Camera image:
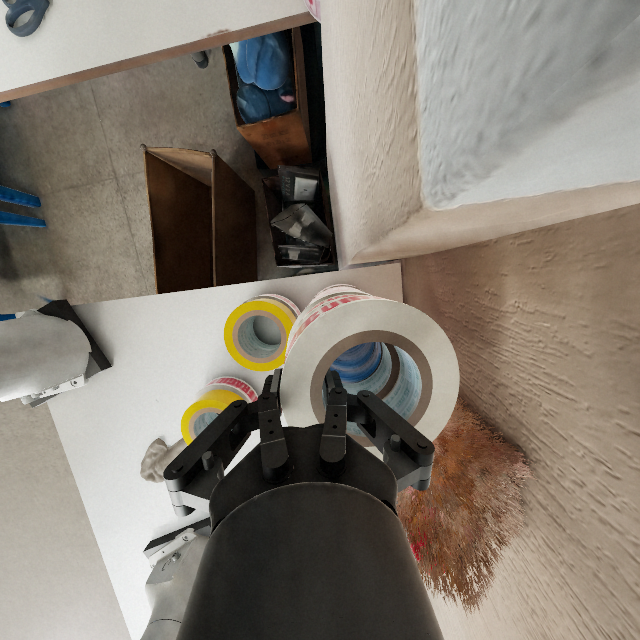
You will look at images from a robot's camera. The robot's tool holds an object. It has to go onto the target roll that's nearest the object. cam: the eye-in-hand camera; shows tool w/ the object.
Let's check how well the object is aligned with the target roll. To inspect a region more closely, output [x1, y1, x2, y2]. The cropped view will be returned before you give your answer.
[250, 230, 490, 470]
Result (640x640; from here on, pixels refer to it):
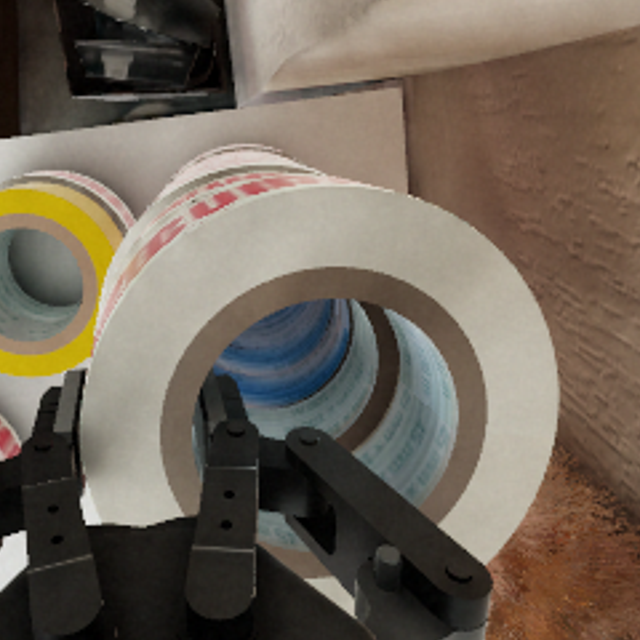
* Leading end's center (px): (292, 375)
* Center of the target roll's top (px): (273, 363)
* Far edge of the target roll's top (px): (315, 523)
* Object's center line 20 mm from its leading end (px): (307, 399)
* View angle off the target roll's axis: 22.1°
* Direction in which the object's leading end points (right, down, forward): [-0.08, -0.18, 0.98]
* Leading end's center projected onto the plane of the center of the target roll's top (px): (286, 353)
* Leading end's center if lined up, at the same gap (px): (278, 385)
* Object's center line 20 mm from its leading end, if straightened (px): (299, 399)
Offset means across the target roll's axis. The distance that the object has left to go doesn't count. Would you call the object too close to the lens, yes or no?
Yes
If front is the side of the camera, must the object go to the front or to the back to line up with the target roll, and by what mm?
To the back, 3 mm.
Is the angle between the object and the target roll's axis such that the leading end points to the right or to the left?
Left
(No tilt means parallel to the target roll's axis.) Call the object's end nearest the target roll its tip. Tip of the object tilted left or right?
Left
